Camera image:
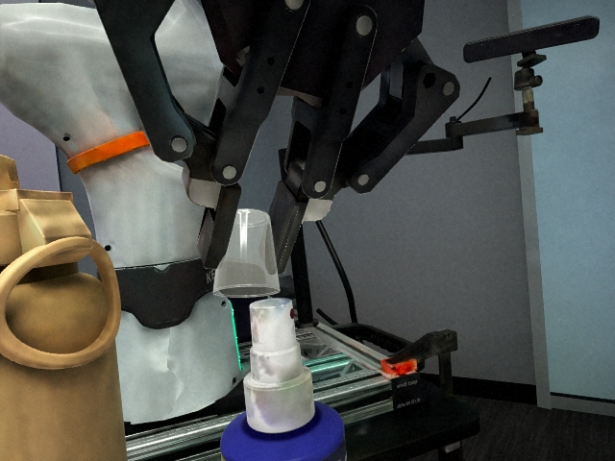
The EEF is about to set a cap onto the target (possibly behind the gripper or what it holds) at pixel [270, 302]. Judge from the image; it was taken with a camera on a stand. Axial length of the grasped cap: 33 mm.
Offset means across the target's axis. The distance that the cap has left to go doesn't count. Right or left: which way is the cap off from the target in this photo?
It's off to the left.
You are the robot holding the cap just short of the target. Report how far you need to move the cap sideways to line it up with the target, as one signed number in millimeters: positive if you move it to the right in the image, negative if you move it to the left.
+9.3 mm
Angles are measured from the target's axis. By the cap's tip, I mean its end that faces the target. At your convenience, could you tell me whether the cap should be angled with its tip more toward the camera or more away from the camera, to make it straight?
Away
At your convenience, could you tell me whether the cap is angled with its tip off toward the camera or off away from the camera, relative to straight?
Toward
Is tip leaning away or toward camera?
toward
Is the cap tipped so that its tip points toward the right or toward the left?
Its tip points toward the left.
